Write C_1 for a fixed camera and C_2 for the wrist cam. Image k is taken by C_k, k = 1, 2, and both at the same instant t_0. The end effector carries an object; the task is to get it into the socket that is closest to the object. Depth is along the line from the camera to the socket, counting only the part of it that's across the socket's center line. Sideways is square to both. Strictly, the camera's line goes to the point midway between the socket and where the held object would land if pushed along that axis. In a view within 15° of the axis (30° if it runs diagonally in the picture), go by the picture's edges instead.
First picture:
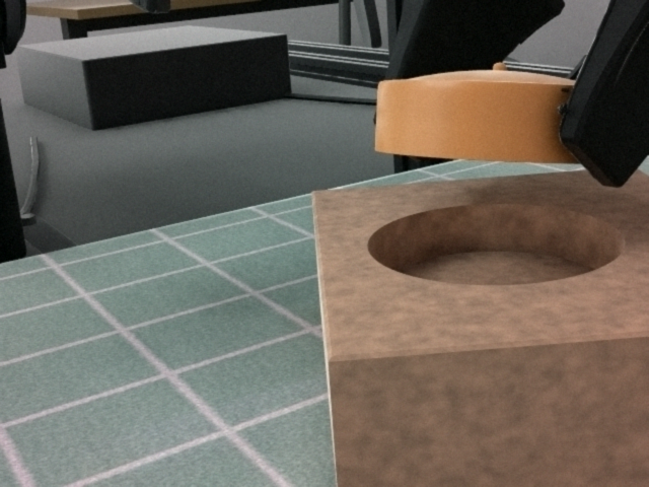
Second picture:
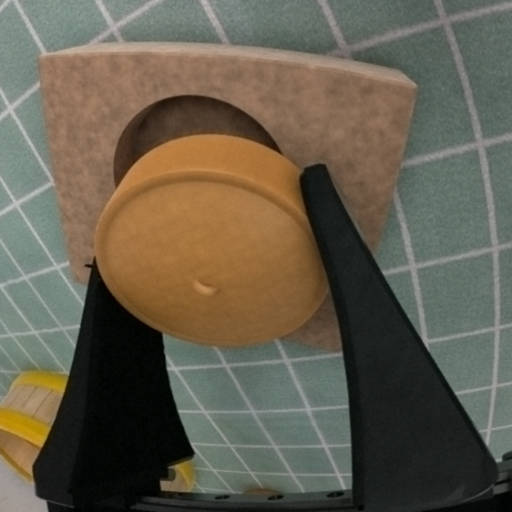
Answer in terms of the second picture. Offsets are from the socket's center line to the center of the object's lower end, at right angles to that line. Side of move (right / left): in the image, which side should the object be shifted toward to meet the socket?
Left

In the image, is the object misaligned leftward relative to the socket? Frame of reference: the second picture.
No

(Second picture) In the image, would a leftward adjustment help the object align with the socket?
Yes

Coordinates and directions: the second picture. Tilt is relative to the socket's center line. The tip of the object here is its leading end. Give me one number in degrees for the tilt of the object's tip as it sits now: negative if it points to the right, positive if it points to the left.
+11.9°

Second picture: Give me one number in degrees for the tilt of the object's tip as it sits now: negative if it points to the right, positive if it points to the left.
+11.9°
